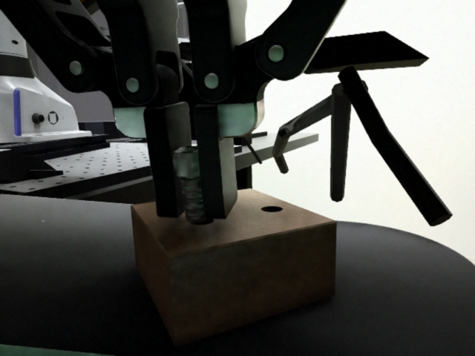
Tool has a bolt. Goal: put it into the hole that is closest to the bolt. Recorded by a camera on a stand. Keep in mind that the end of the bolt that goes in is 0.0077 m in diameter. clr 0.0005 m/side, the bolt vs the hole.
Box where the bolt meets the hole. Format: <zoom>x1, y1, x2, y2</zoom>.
<zoom>120, 130, 260, 270</zoom>
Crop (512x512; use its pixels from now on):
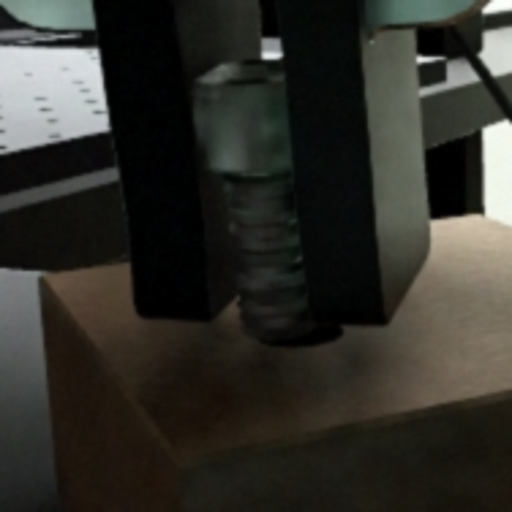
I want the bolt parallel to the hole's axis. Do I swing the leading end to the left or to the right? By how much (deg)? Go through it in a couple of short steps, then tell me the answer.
Leading end at [280, 323]
20 mm back along its center line: [259, 122]
If it were straight, that would be at [268, 118]
The difference has a component of 8.8 px to the left
At about 10.94 px/mm, that's 8.8 / 10.94 = 0.8 mm
Its back end leans asin(0.8 / 20) = 2° that way, so its leading end points to the right
So: Left, 2 degrees
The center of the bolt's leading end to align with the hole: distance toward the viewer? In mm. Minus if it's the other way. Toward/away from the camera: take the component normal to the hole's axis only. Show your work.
Leading end at [280, 323], hole at [300, 333]
Gap along the axis ≈ 2.6 mm
Pushed straight in, it lands at [281, 349]
Its miss has a component of 14.3 px toward the viewer
Scale that way ≈ 3.15 px/mm
Offset = 14.3 / 3.15 = 4.5 mm
So: -4.5
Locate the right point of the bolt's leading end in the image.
[320, 319]
